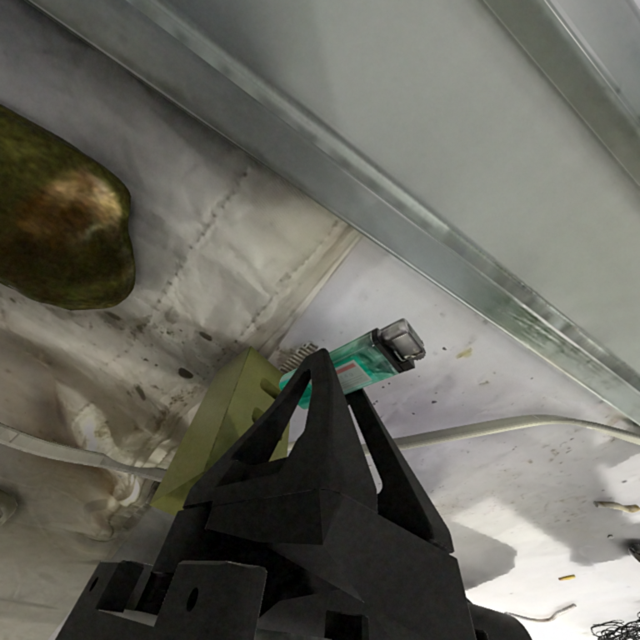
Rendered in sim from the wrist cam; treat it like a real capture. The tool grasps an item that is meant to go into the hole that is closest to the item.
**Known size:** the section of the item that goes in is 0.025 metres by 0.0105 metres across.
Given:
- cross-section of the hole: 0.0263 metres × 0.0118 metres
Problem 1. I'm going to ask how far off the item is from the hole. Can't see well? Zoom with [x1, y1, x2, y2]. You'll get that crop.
[180, 210, 460, 490]
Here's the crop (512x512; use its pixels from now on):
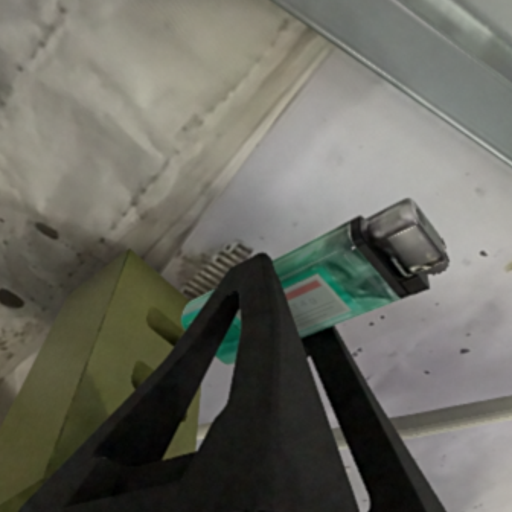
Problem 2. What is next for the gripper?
Tilt the item's tail end 7° toward the top of the picture and 12° further from the camera, pivoting on its leading end. Roll it 3° anticlockwise, as seen from its tail end. Move the item 0.0073 m toward the bottom of the picture. Then push it straight in.
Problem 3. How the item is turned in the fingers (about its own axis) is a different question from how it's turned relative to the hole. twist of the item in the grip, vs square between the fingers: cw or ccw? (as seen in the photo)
cw
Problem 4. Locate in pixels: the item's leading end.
(208, 334)
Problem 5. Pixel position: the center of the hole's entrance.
(161, 391)
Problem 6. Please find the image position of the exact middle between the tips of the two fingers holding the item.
(277, 286)
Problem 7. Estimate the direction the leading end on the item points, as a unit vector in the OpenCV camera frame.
[-0.75, 0.45, 0.48]
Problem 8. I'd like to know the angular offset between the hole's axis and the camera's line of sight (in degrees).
53
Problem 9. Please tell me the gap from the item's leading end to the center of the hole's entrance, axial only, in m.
0.0260
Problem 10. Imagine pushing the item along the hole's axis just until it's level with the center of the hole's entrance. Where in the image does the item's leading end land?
(151, 371)
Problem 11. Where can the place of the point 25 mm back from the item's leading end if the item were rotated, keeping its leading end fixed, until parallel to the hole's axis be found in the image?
(267, 295)
